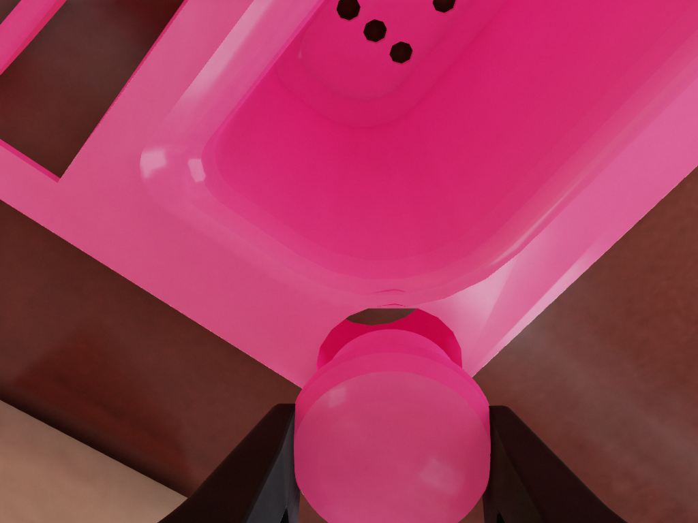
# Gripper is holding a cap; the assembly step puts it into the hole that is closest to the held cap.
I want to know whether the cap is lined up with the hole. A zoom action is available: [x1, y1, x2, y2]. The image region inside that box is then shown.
[180, 213, 490, 523]
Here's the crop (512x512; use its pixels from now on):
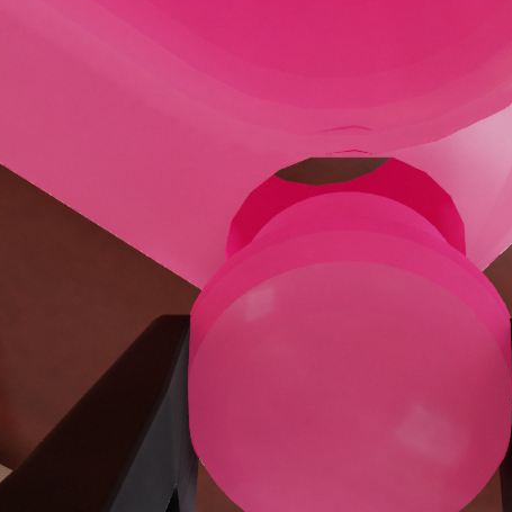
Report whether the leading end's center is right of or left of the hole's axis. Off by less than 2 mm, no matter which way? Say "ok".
ok
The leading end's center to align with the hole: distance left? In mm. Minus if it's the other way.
-0.4
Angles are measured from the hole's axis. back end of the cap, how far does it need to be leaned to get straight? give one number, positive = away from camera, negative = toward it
+10°
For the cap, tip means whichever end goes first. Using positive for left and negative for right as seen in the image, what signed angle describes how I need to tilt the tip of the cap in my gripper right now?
4°
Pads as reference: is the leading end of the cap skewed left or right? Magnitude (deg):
0°
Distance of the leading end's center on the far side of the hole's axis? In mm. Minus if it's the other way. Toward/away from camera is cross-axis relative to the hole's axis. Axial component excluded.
1.7
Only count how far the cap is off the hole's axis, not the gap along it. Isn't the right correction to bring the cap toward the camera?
Yes
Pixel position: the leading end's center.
[349, 296]
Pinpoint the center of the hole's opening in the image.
[345, 251]
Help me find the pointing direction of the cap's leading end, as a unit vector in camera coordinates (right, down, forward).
[0.05, -0.31, 0.95]
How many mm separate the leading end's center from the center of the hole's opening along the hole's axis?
5.0 mm
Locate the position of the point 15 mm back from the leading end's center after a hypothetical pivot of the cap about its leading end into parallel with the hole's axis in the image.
[365, 401]
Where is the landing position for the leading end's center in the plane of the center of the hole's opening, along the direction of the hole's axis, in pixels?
[344, 266]
